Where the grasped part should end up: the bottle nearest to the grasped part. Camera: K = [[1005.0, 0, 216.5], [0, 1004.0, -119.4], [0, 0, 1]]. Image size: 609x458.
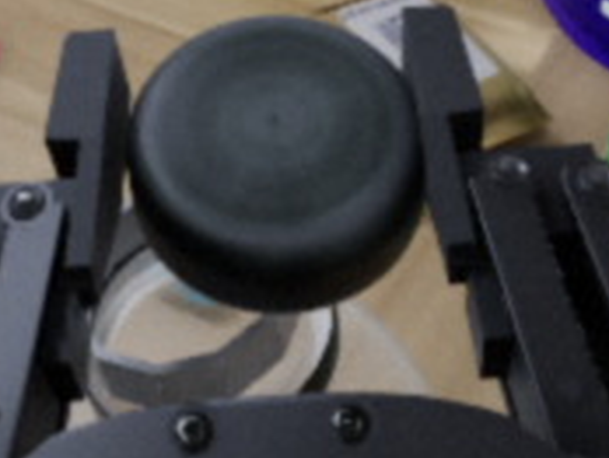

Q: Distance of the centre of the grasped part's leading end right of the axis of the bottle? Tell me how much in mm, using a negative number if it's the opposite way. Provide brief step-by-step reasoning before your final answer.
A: Bottom at (277, 173), bottle at (178, 266)
Gap along the axis ≈ 16.8 mm
Pushed straight on, it lands at (295, 254)
Its miss has a component of 116.0 px right
Scale that way ≈ 6.66 px/mm
Offset = 116.0 / 6.66 = 17.4 mm
=> 17.4
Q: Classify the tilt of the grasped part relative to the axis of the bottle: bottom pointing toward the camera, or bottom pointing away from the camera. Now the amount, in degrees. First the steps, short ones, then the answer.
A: If it were straight, the grasped part would be seen about 46° from end-on
It's seen about 33° from end-on
Its tail end leans 46 - 33 = 13° toward the camera, so its bottom points away from the camera
=> 13 degrees away
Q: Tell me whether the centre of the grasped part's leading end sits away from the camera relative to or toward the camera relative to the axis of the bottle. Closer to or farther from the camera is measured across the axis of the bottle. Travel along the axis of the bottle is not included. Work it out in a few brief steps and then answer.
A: Bottom at (277, 173), bottle at (178, 266)
Gap along the axis ≈ 16.8 mm
Pushed straight on, it lands at (295, 254)
Its miss has a component of 21.5 px toward the camera
Scale that way ≈ 5.27 px/mm
Offset = 21.5 / 5.27 = 4.1 mm
=> Toward
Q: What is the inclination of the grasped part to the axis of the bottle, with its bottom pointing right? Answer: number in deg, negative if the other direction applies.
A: -4
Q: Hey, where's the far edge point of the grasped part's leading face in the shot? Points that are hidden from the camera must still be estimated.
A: (244, 61)
